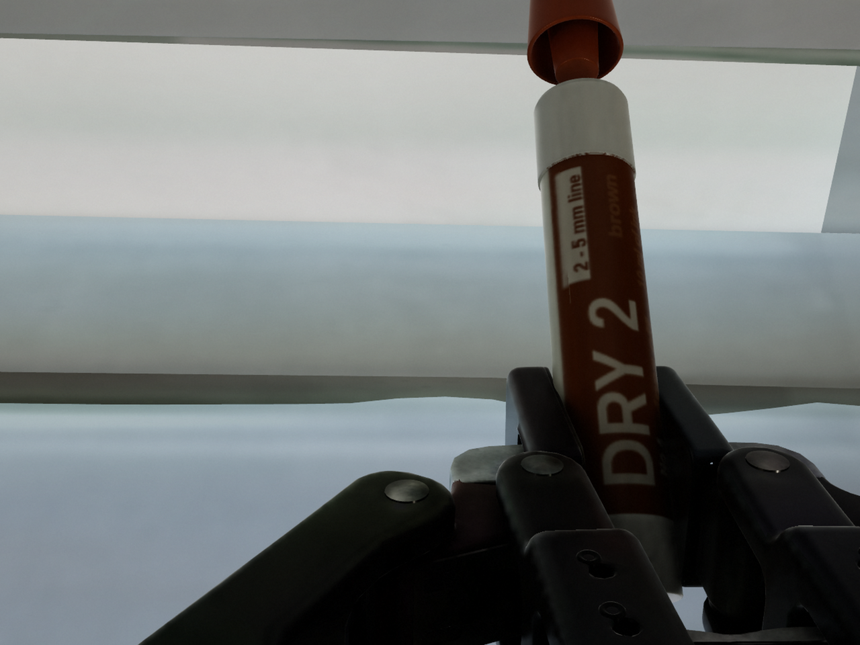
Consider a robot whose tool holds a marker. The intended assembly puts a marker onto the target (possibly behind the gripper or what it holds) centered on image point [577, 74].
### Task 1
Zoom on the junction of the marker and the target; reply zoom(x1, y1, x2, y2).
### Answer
zoom(440, 0, 670, 230)
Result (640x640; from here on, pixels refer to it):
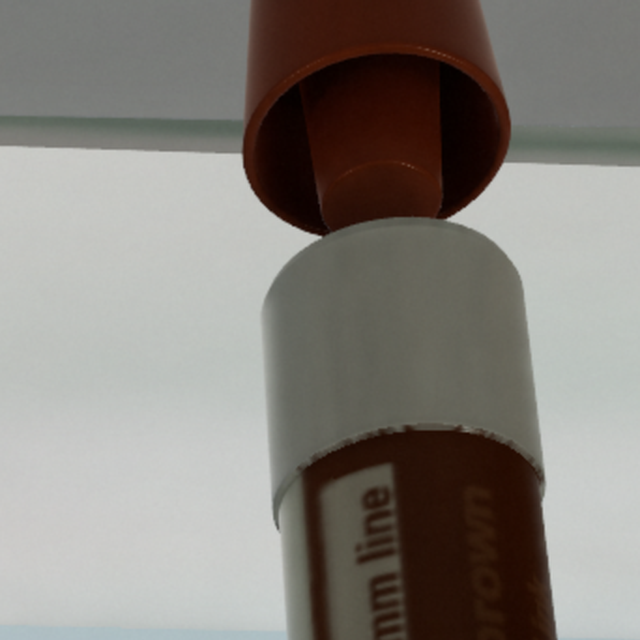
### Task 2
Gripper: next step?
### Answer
Tilt the marker's tail end 4 degrees closer to the camera, pivoting on its leading end. Then push it straight on.
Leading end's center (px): x=389, y=296
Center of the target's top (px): x=382, y=206
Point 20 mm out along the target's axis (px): x=405, y=433
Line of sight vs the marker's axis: 53 degrees
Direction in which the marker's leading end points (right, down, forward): [-0.01, -0.91, 0.42]
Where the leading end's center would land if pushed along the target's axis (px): x=380, y=205
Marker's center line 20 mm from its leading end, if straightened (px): x=414, y=533
